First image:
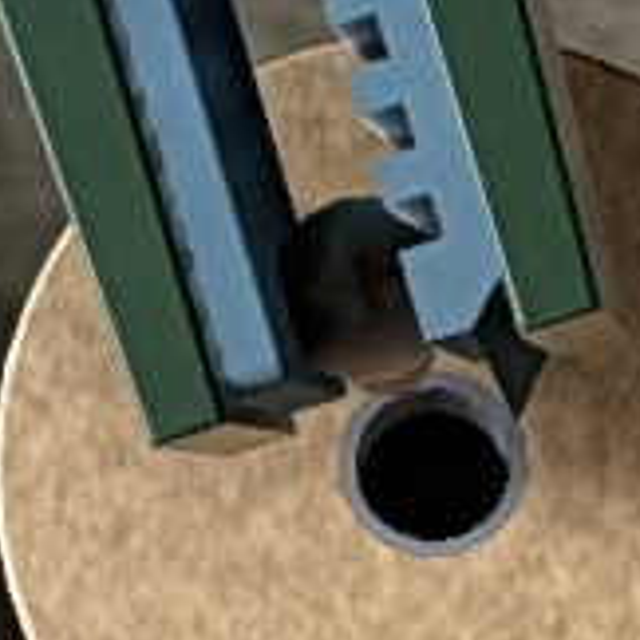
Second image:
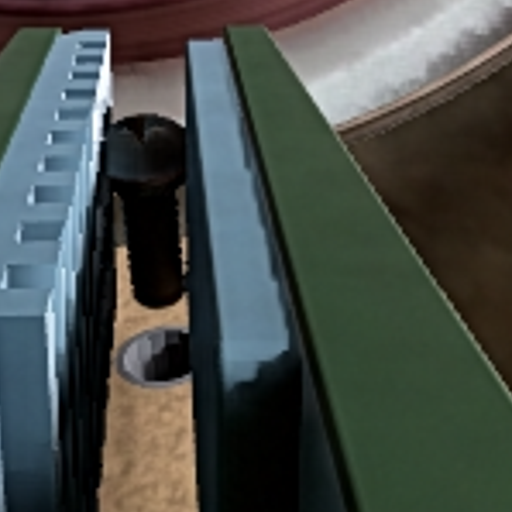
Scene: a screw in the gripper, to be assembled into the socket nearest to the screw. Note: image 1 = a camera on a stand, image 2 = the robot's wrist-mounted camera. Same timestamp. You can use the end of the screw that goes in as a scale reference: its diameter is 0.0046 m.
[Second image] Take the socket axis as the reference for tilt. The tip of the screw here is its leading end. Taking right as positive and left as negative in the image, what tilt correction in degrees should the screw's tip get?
1.5°

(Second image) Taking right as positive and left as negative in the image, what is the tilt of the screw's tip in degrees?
-1.5°

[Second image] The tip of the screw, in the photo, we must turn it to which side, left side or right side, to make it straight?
right

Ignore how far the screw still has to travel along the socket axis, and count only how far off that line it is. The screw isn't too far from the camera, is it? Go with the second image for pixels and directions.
No, it isn't.

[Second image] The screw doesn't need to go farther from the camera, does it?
Yes, it does.

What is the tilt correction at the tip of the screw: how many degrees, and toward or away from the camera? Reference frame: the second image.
4.7° toward the camera

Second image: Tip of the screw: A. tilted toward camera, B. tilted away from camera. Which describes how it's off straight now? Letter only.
B

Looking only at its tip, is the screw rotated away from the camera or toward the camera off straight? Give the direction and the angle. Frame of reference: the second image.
Away from the camera, 4.7°
